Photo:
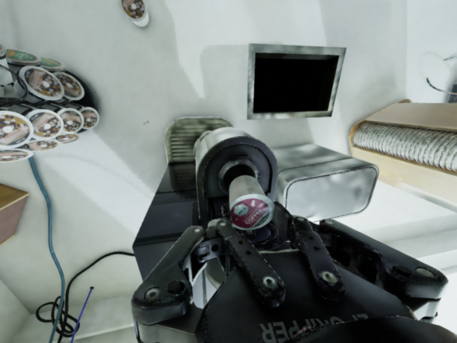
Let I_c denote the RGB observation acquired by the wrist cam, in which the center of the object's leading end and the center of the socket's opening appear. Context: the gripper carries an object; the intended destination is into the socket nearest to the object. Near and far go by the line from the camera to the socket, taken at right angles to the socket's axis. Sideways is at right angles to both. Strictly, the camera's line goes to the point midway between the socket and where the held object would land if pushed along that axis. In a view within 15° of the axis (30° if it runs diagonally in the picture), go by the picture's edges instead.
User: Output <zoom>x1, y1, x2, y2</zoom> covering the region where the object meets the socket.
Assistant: <zoom>180, 140, 280, 240</zoom>
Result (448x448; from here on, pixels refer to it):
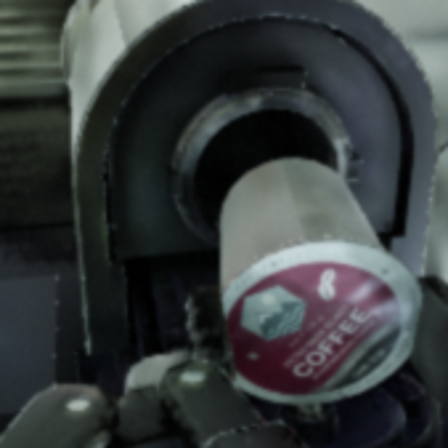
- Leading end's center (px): (286, 213)
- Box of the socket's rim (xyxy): [195, 109, 337, 243]
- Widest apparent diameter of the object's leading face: 133 px
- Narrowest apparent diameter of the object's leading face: 107 px
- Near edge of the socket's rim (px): (232, 119)
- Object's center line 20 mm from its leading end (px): (299, 259)
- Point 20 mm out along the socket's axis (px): (284, 209)
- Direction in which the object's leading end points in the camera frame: [-0.08, -0.50, 0.86]
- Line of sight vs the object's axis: 37°
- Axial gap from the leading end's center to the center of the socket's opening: 22.7 mm
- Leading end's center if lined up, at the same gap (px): (287, 213)
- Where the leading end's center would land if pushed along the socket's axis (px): (266, 178)

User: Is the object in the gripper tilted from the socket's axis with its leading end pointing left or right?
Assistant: Right

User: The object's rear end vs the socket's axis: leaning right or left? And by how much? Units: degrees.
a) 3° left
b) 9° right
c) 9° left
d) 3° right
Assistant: c

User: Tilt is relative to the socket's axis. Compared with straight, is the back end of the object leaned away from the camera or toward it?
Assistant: Away from the camera

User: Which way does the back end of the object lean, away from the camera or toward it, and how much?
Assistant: Away from the camera, 3 degrees.
